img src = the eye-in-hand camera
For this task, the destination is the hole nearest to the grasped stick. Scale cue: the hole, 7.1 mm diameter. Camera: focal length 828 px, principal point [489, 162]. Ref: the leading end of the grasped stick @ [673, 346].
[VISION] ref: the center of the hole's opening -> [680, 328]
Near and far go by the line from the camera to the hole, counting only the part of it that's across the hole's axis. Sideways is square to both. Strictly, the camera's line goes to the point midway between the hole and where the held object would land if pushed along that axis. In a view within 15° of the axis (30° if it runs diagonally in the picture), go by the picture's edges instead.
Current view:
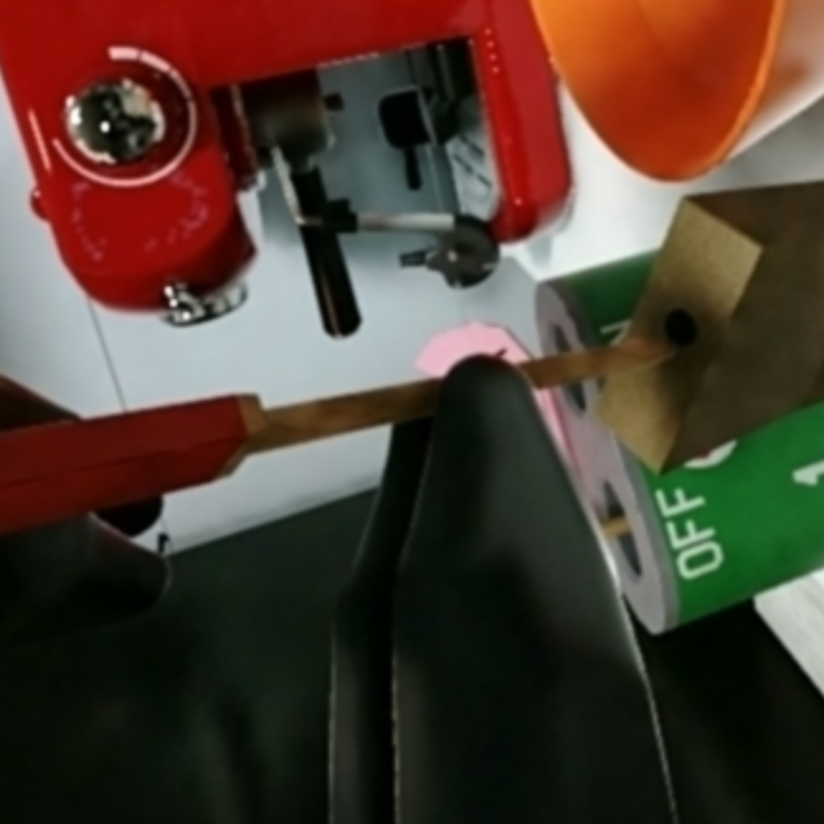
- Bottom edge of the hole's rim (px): [686, 346]
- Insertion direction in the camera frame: [0.75, -0.04, 0.66]
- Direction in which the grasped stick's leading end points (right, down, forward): [0.72, 0.04, 0.69]
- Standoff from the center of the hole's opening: 1 mm
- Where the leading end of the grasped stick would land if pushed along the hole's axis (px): [677, 345]
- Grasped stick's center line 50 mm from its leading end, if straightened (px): [474, 408]

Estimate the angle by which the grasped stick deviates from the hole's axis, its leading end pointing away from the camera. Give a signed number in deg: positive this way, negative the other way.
3

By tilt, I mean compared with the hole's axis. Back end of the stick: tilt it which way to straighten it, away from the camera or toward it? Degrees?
Away from the camera, 3°

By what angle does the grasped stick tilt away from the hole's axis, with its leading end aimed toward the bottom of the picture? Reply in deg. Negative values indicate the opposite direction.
3

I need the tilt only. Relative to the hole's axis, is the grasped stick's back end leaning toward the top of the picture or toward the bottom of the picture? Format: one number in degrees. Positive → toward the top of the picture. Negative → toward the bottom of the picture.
3

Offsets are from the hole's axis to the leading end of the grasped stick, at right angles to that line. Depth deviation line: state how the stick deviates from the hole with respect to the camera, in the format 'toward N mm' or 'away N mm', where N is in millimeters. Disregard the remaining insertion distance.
away 2 mm

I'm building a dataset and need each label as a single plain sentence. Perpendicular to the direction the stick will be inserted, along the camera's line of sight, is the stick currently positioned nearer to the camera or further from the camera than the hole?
It is positioned further from the camera.
